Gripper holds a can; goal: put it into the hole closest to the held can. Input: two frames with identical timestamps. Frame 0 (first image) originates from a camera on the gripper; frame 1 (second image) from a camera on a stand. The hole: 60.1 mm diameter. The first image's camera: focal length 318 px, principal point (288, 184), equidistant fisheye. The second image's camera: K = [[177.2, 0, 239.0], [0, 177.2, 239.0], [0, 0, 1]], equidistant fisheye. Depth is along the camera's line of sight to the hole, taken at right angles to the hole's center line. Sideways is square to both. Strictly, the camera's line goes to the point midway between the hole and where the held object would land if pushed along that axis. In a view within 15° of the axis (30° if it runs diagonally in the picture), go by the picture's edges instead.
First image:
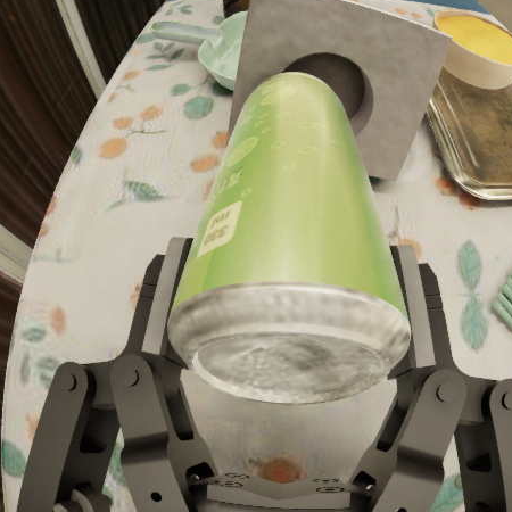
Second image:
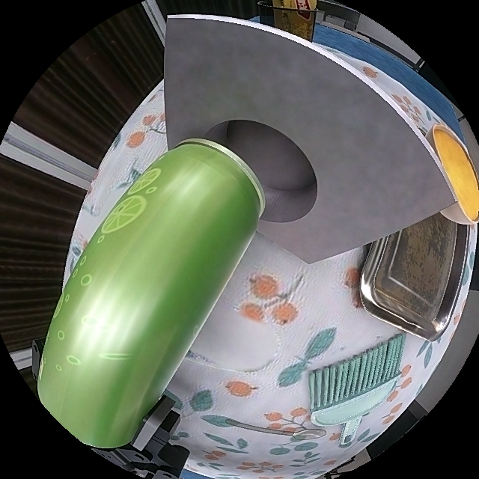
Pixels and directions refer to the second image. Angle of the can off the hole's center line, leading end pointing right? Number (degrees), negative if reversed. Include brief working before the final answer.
Leading end at (214, 185)
50 mm back along its center line: (152, 269)
If it were straight, that would be at (152, 270)
The difference has a component of 0.5 px left
At about 2.36 px/mm, that's 0.5 / 2.36 = 0.2 mm
Its back end leans asin(0.2 / 50) = 0° that way
=> 0
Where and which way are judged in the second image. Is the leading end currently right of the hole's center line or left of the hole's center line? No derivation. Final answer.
Left
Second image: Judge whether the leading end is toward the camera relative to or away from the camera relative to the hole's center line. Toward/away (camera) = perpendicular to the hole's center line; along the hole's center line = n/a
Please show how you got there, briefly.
The second image: leading end at (214, 185), hole at (252, 180)
The first image: leading end at (293, 118), hole at (323, 103)
Let g be the gap along the axis, d the offset away from the second image's camera, and s the offset to the right in the second image
s ≈ -12.9 mm
In the second image it looks 12.7 mm out along the axis: 0.76 g + 0.65 d + 0.07 s = 12.7
In the first image it looks -18.6 mm across the axis (right is positive): -0.62 d + 0.78 s = -18.6
Solving: g = 6.1 mm, d = 13.8 mm
=> Away
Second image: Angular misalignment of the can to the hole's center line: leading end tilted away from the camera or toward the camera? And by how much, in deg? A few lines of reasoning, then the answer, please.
If it were straight, the can would be seen about 58° from end-on
It's seen about 59° from end-on
Its back end leans 59 - 58 = 1° away from the camera, so its leading end points toward the camera
=> 1 degree toward
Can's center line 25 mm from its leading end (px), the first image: (292, 137)
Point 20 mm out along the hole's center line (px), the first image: (326, 115)
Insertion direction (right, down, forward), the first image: [0.02, -0.55, 0.83]
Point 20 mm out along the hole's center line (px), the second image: (230, 211)
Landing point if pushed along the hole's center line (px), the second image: (220, 177)
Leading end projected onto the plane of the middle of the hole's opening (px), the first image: (293, 114)
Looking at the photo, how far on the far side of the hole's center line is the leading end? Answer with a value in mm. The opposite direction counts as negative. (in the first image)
5.5
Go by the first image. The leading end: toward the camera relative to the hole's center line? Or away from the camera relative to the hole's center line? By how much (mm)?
5.5 mm away
